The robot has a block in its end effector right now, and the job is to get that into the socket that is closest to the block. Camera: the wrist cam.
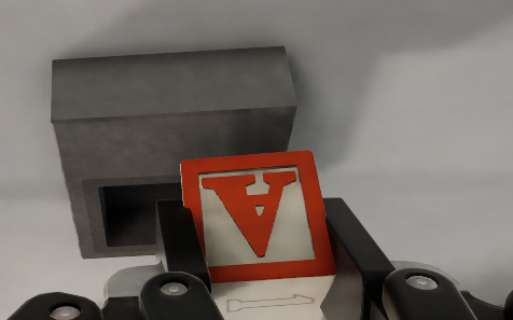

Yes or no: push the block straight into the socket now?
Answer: No. Roll the block 4 degrees clockwise, as seen from its rear end. Shift the block 21.0 mm to the left and 25.8 mm further from the camera. Then guide it straight in.

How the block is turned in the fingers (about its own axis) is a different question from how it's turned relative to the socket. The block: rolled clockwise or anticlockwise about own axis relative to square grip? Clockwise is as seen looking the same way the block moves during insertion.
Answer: Anticlockwise

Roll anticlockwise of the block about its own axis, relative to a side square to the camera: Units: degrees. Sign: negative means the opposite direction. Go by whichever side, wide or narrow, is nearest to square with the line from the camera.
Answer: -4

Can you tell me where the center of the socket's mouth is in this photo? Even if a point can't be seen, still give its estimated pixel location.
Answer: (166, 215)

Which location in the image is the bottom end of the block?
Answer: (245, 186)

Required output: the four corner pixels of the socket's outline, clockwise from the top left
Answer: (97, 187), (234, 179), (226, 240), (107, 247)

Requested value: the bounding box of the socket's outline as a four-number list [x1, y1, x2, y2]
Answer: [97, 179, 234, 247]

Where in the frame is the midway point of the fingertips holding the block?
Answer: (246, 239)

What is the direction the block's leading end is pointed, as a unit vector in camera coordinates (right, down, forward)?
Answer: [-0.03, -0.81, 0.59]

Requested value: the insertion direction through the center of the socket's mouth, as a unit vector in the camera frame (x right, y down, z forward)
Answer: [-0.04, -0.80, 0.60]

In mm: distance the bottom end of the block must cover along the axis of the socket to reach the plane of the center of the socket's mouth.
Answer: 7.9 mm

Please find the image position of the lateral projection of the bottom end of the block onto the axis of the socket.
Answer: (168, 241)

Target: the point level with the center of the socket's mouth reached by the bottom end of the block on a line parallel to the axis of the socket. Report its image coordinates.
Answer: (240, 158)

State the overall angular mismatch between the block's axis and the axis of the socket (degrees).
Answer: 1
